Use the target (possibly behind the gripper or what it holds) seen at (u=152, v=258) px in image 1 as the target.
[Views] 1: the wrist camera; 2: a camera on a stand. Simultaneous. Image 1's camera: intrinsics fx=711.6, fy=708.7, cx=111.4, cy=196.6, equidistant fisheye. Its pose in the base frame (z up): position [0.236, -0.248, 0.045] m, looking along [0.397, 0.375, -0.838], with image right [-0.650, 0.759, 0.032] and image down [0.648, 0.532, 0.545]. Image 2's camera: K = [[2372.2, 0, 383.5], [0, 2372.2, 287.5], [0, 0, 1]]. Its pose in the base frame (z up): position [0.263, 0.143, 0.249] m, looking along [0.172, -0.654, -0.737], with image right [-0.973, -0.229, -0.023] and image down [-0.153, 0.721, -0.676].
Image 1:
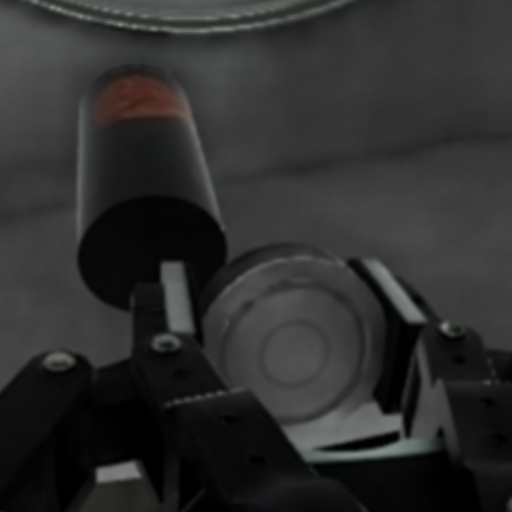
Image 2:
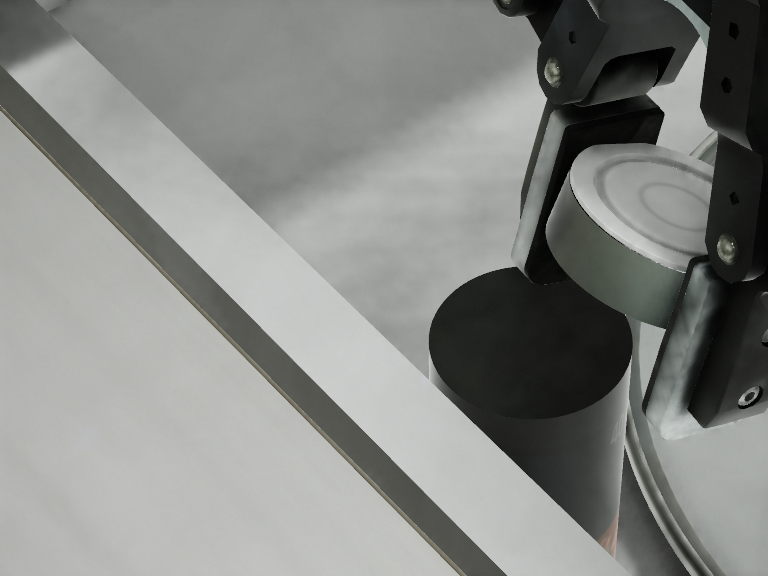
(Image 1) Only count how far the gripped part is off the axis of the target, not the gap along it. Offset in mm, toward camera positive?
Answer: 3.6 mm
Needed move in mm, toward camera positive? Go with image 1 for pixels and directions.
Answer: -3.6 mm
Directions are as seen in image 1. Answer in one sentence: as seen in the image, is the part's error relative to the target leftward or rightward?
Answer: Its error is rightward.
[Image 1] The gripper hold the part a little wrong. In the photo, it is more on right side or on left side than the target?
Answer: Right side
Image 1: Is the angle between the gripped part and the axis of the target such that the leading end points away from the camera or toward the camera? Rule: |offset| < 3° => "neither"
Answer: away
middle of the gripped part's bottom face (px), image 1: (281, 332)
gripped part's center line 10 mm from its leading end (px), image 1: (291, 349)
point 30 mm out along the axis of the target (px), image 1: (162, 338)
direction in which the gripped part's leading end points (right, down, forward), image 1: [0.01, -0.17, 0.99]
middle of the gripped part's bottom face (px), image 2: (651, 264)
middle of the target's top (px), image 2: (530, 340)
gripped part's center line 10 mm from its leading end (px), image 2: (672, 219)
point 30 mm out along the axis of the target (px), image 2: (534, 234)
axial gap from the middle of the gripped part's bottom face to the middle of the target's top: 39.9 mm
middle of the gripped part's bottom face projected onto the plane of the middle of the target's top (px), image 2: (638, 406)
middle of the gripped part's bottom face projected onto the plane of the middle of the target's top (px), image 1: (247, 226)
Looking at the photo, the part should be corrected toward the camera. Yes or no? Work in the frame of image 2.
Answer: No
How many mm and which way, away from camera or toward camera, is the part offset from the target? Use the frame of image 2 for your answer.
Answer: 15.1 mm toward the camera.
